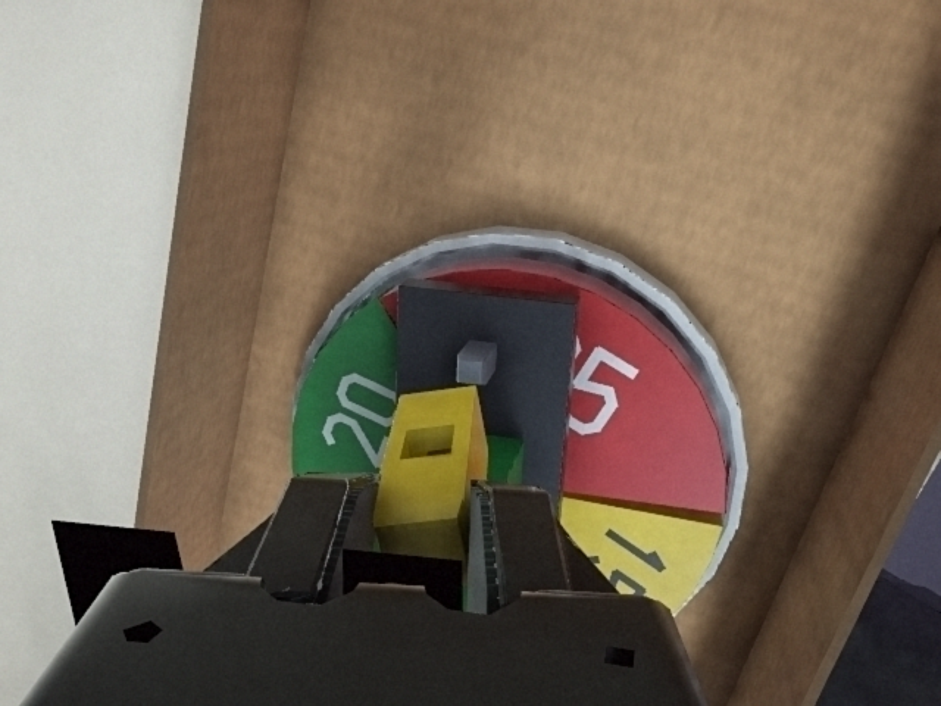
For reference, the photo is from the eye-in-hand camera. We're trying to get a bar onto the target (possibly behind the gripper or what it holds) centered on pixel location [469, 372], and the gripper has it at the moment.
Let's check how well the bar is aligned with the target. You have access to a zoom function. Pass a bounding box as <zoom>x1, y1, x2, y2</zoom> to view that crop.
<zoom>280, 330, 530, 580</zoom>
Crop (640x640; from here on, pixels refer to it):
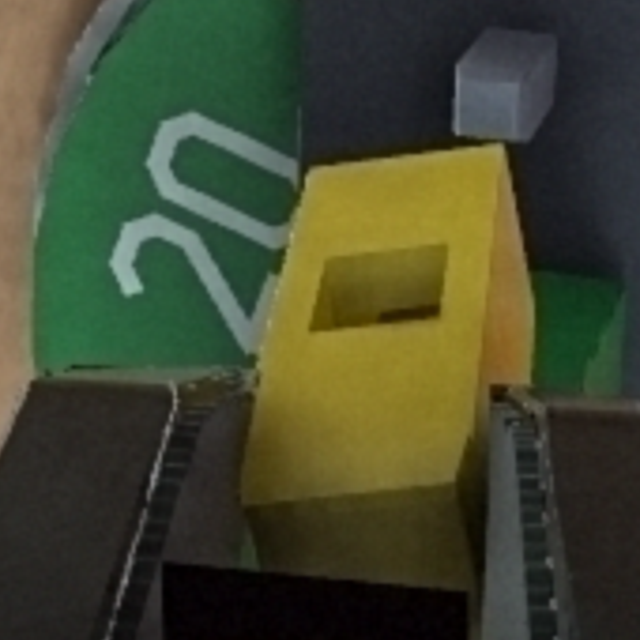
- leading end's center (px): (423, 240)
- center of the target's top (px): (487, 110)
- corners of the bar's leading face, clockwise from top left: (308, 166), (504, 141), (535, 312), (346, 335)
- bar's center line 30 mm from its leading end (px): (383, 488)
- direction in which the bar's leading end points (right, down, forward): [0.05, -0.42, 0.91]
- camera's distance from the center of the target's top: 18.6 cm
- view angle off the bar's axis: 29.7°
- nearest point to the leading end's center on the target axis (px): (402, 227)
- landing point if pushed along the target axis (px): (505, 121)
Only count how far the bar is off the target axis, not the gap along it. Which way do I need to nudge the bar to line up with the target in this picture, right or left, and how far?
Left, 1.5 mm
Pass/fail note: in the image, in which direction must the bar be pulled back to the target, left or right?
Left
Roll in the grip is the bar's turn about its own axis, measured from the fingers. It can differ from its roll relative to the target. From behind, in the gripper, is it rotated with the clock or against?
against
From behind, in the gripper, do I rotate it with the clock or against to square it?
with
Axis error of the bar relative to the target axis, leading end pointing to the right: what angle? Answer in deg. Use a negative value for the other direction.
-10.1
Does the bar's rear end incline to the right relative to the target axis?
yes
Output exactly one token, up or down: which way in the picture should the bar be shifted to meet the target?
up
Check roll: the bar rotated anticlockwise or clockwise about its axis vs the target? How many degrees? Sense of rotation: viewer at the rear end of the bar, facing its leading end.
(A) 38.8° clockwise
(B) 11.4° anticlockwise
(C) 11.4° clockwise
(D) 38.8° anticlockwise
B
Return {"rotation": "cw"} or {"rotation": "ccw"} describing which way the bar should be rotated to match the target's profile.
{"rotation": "cw"}
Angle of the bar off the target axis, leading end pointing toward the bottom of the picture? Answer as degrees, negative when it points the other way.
-7.1
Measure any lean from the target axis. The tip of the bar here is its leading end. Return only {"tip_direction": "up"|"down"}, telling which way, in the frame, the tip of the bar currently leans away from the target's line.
{"tip_direction": "up"}
